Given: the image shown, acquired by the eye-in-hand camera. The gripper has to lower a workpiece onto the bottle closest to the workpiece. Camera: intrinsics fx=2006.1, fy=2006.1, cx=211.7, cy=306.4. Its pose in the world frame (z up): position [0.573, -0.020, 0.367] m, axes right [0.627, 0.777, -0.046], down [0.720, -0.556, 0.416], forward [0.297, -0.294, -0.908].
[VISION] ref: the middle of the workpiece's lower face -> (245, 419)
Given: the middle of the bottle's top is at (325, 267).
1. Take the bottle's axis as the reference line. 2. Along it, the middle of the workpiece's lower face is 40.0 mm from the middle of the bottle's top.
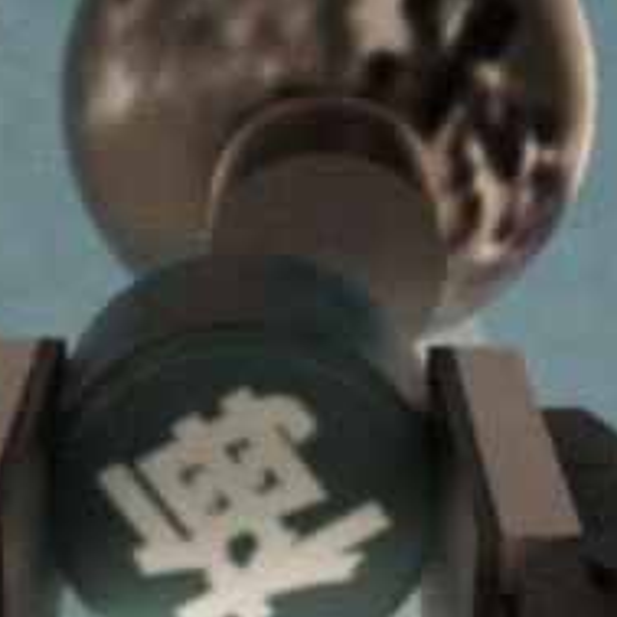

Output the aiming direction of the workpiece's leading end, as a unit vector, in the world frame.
[-0.01, -0.01, -1.00]
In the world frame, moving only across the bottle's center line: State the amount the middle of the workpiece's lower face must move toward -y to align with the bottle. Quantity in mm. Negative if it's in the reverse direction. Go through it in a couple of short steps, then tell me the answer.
Move to the right ≈ 6.7 mm, along [0.63, 0.77, 0.00]
Move further from the camera ≈ 3.9 mm, along [0.77, -0.63, 0.00]
y: 6.7 × 0.77 + 3.9 × -0.63 = 2.7 mm
Answer: -2.7
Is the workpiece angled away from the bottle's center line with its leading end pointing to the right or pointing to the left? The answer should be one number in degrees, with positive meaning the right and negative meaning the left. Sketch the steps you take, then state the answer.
Leading end at (245, 419)
10 mm back along its center line: (242, 481)
If it were straight, that would be at (241, 480)
The difference has a component of 1.9 px to the right
At about 13.23 px/mm, that's 1.9 / 13.23 = 0.1 mm
Its tail end leans asin(0.1 / 10) = 1° that way, so its leading end points to the left
Answer: -1
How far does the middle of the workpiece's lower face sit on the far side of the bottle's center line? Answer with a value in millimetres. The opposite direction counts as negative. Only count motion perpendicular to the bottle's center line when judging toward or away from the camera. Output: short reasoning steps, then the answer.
Leading end at (245, 419), bottle at (325, 267)
Gap along the axis ≈ 40.0 mm
Pushed straight on, it lands at (257, 229)
Its miss has a component of 36.3 px nearer to the camera
Scale that way ≈ 9.35 px/mm
Offset = 36.3 / 9.35 = 3.9 mm
Answer: -3.9
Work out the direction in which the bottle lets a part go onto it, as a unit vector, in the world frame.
[0.00, 0.00, -1.00]
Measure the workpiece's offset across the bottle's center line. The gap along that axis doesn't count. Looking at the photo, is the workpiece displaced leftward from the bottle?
Yes
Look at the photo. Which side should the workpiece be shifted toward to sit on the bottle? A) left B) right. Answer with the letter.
B
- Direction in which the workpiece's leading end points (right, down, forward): [0.03, -0.42, 0.91]
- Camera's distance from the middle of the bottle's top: 19.9 cm
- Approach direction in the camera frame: [0.05, -0.42, 0.91]
